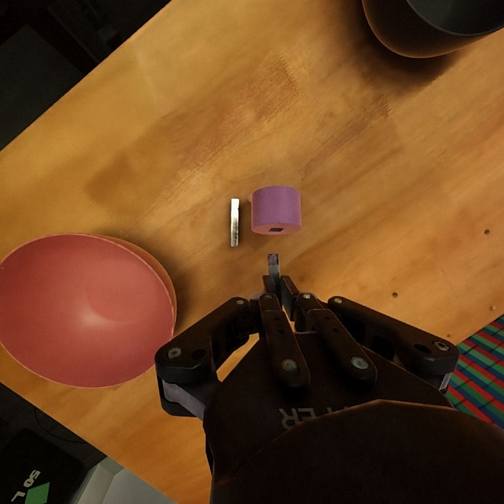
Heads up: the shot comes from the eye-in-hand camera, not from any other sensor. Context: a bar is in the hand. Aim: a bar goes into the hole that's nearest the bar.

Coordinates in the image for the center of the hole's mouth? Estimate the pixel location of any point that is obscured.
(276, 229)

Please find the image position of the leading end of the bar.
(273, 255)

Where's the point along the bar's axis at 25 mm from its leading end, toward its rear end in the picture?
(274, 282)

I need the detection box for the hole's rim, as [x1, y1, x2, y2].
[268, 227, 284, 231]

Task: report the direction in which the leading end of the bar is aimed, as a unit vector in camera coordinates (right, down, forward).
[-0.02, -0.96, 0.27]

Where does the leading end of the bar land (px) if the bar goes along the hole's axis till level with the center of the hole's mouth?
(272, 229)

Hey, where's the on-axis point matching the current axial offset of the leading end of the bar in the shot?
(276, 255)

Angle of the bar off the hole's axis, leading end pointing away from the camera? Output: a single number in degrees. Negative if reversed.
9

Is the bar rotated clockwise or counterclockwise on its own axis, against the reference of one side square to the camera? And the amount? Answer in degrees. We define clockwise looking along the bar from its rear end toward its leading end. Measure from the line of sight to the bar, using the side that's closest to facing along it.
Unclear from this view: somewhere between 8° clockwise and 25° counterclockwise. I'd look again from closer, or from another side.

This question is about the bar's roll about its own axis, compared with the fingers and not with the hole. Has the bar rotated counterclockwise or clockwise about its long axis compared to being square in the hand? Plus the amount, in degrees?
Hard to tell from this view: probably between 2° counterclockwise and 35° counterclockwise. I'd look again from closer, or from another side.

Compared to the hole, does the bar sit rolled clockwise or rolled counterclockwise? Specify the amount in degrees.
Can't tell exactly from this view: somewhere between 4° clockwise and 29° counterclockwise. A closer look or another angle would help.

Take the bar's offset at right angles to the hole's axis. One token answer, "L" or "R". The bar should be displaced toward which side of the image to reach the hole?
R

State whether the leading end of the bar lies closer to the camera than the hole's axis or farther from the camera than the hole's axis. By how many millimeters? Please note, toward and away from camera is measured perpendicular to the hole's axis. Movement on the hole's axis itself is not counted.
Can't tell exactly from this view: somewhere between 18.0 mm closer and 0.0 mm. A closer look or another angle would help.
